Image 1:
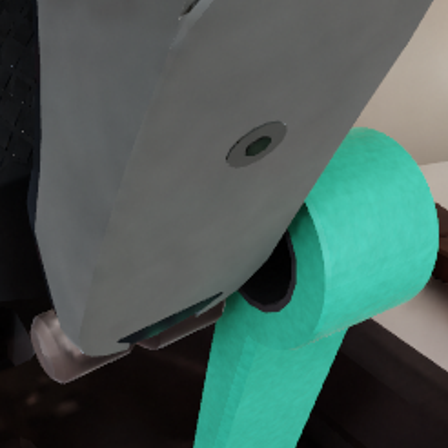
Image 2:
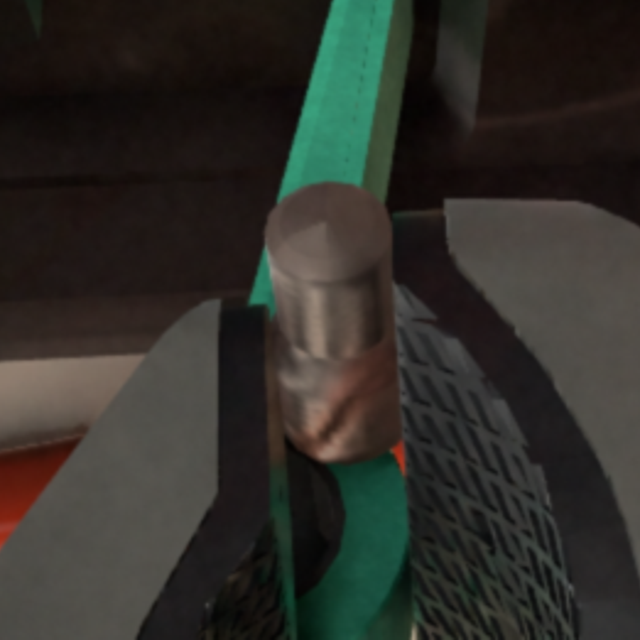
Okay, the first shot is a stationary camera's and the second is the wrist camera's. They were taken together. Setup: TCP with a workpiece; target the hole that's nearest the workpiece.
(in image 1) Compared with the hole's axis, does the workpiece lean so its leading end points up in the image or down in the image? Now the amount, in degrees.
5° up
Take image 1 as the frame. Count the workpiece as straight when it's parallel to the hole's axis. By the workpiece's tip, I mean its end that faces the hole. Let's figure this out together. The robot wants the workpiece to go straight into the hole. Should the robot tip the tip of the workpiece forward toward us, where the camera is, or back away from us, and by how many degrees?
Back away from us, 3 degrees.
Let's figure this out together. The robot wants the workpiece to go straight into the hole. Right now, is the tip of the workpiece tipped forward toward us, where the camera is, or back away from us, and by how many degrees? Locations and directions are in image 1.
Forward toward us, 3 degrees.
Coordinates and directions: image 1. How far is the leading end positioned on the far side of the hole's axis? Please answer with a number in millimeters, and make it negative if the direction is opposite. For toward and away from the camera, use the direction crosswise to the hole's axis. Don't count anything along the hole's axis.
+9.4
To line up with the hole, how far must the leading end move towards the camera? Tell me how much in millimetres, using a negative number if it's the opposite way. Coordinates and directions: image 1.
+9.4
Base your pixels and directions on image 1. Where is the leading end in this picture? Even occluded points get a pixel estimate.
[207, 280]
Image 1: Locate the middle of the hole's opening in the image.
[255, 252]
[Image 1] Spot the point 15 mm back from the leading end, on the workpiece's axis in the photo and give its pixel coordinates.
[87, 333]
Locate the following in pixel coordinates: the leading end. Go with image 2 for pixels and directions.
[348, 412]
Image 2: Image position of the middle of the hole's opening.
[245, 520]
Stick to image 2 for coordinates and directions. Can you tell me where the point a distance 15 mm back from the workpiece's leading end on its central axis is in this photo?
[333, 277]
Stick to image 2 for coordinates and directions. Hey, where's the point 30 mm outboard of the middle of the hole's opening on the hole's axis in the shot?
[182, 279]
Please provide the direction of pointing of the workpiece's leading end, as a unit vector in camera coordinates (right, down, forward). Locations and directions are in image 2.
[0.00, 0.63, 0.78]
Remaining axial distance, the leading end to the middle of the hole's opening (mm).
0.8 mm
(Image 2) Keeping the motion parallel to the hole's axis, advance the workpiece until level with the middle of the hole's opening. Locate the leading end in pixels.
[349, 418]
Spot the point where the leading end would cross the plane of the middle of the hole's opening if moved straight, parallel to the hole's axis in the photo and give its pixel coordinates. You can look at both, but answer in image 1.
[213, 278]
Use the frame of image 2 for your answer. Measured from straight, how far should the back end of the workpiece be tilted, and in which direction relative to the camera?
6°, toward the camera
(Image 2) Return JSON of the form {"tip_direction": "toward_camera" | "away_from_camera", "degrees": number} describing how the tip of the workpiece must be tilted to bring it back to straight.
{"tip_direction": "away_from_camera", "degrees": 6}
